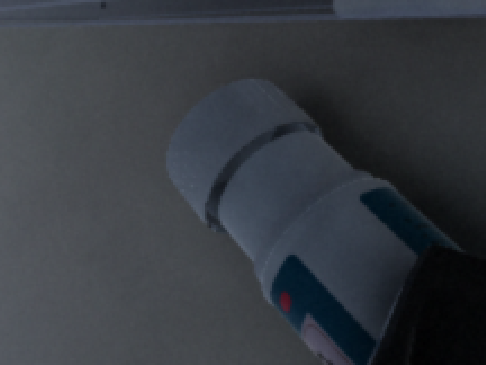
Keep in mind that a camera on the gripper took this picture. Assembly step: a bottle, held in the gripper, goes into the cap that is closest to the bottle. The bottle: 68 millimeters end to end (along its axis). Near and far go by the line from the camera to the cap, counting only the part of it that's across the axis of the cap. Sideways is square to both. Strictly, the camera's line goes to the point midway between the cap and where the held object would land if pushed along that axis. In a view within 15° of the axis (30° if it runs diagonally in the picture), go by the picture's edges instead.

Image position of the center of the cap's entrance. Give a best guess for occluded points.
[267, 180]

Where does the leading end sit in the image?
[274, 184]

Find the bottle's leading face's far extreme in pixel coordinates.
[295, 206]

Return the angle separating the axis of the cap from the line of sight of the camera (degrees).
59°

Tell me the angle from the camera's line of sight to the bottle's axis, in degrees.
59°

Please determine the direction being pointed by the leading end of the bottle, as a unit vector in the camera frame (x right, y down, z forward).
[-0.61, -0.49, 0.62]

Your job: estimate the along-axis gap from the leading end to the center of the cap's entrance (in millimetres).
2.9 mm

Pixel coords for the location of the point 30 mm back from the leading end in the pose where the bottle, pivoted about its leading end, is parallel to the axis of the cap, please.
[358, 272]

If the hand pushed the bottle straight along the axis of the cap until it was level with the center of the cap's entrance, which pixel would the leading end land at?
[266, 176]
